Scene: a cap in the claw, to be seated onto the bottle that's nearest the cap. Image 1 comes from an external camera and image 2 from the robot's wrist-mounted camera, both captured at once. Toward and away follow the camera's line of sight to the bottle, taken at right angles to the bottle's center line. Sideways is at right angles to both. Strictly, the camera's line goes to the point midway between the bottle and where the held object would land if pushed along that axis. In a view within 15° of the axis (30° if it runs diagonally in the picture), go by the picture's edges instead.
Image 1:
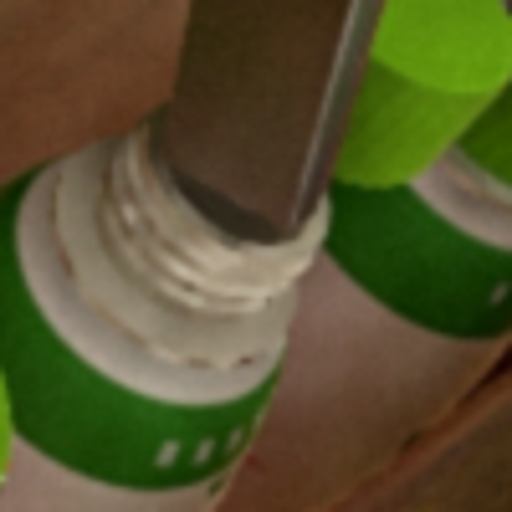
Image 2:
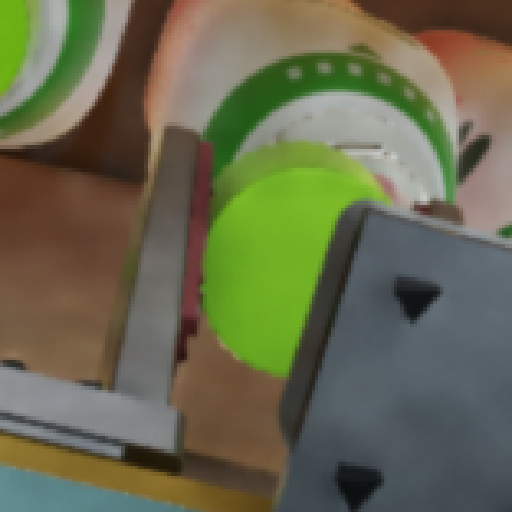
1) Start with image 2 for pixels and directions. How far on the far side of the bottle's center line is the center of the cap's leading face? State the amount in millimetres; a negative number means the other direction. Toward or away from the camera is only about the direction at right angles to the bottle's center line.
-6.4

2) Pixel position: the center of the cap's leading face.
(293, 243)

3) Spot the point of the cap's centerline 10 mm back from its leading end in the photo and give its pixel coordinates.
(301, 262)

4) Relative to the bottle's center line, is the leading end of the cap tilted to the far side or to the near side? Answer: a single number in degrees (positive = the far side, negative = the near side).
0.2

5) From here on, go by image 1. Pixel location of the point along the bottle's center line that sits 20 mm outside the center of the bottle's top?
(334, 63)

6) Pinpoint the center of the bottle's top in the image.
(239, 172)

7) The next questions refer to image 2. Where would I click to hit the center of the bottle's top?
(354, 234)

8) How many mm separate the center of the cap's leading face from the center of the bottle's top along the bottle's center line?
9.9 mm

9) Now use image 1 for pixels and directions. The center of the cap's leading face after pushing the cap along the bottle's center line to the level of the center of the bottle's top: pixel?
(279, 131)

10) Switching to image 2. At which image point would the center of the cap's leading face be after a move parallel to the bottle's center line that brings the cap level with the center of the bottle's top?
(286, 226)

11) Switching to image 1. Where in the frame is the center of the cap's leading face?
(323, 80)

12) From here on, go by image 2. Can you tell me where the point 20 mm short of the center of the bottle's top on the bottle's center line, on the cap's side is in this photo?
(376, 271)

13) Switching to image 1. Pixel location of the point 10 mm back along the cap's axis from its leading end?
(372, 24)

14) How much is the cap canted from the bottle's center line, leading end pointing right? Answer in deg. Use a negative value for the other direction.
-0.1
